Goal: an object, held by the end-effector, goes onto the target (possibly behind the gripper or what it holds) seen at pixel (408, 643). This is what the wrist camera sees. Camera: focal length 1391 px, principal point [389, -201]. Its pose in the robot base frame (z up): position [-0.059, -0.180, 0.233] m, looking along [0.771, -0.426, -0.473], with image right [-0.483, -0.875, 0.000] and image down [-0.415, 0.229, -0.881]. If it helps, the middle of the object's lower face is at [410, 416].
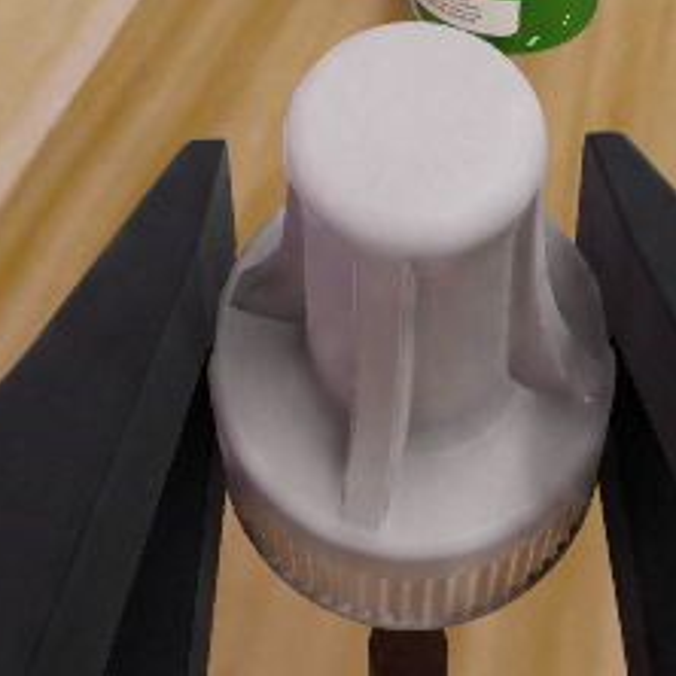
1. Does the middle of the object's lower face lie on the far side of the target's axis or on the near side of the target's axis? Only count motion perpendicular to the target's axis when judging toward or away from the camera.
Near side
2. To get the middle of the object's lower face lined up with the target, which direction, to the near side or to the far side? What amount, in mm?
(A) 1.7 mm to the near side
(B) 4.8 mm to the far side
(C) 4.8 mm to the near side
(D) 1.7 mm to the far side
D
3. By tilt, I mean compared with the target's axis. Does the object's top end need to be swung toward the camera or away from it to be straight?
The top end needs to be swung away from the camera.
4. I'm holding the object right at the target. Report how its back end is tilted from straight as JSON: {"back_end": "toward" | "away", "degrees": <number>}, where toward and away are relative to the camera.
{"back_end": "toward", "degrees": 15.7}
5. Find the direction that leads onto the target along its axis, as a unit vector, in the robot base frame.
[0.00, 0.00, -1.00]
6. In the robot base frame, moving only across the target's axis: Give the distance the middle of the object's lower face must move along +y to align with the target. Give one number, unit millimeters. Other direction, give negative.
-0.9
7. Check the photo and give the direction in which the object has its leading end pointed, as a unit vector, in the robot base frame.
[0.24, -0.13, -0.96]
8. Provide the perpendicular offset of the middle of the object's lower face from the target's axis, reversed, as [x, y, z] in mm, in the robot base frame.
[1.5, -0.9, 0.0]
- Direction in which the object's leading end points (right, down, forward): [0.00, 0.72, 0.69]
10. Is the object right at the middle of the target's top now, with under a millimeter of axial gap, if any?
No
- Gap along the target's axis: 32.4 mm
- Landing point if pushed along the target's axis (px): [407, 663]
